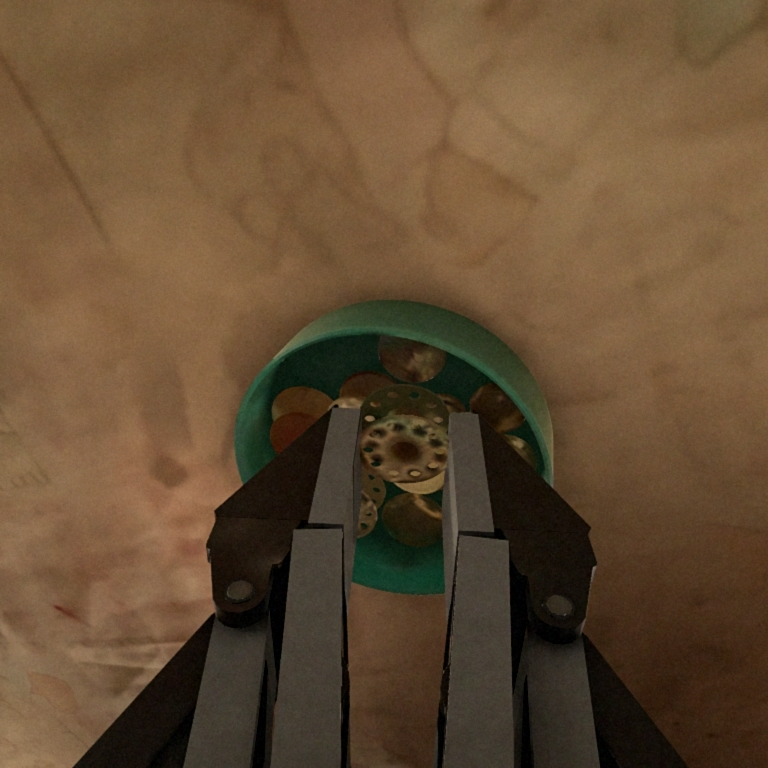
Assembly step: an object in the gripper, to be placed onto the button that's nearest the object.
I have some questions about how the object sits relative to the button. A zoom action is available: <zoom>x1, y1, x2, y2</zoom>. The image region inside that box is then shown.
<zoom>310, 270, 530, 490</zoom>
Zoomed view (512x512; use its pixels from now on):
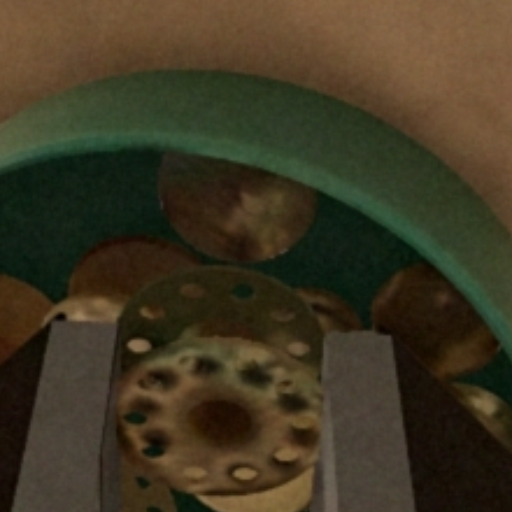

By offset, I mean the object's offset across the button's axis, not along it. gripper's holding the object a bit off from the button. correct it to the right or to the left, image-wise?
to the left

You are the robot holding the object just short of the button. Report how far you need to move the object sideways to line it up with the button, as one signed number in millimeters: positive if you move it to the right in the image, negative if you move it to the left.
-4.4 mm

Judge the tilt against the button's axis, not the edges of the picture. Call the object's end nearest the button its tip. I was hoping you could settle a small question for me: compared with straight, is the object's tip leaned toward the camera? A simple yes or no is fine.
Yes

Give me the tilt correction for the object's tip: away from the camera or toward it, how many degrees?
Away from the camera, 5°

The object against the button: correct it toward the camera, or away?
toward the camera

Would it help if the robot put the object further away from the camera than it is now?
No

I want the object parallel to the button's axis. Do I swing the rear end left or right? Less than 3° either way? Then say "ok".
left

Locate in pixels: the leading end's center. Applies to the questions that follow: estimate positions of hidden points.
x=218, y=344

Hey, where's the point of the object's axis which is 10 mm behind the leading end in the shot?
x=215, y=416

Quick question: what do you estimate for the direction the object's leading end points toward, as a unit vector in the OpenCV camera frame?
[0.05, -0.63, 0.77]

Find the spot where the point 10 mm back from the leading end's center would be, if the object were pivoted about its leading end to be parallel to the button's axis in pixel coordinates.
x=195, y=402

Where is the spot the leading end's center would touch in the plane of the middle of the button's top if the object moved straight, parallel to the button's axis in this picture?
x=262, y=230
